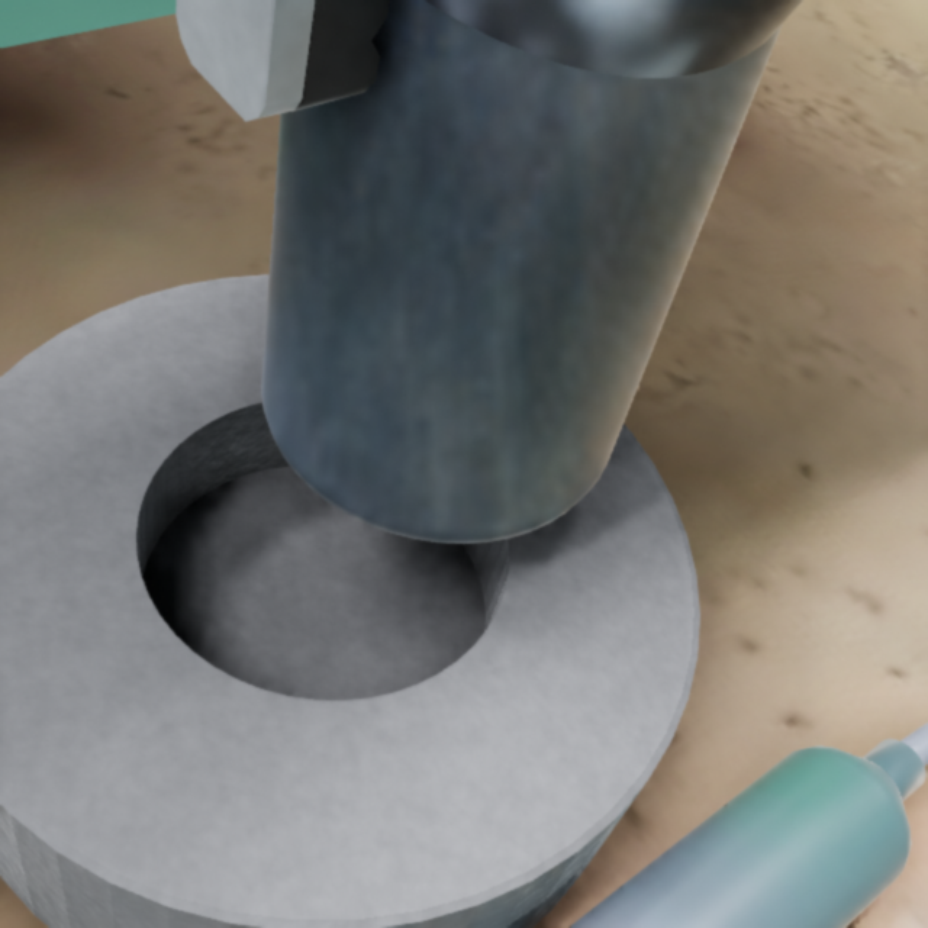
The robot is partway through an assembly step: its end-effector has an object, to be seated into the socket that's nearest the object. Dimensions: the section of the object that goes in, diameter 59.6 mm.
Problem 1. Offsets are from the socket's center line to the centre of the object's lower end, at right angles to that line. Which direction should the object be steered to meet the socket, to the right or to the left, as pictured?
It should be steered to the left.
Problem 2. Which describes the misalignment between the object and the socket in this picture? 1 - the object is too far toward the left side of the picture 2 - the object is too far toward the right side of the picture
2
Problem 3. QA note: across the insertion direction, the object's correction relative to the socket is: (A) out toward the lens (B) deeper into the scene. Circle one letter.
A
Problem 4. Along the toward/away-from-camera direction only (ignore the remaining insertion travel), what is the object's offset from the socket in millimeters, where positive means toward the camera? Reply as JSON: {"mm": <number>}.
{"mm": -22.1}
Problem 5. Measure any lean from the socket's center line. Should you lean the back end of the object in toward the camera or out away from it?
toward
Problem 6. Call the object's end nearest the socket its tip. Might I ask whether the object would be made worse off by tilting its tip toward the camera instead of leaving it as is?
Yes
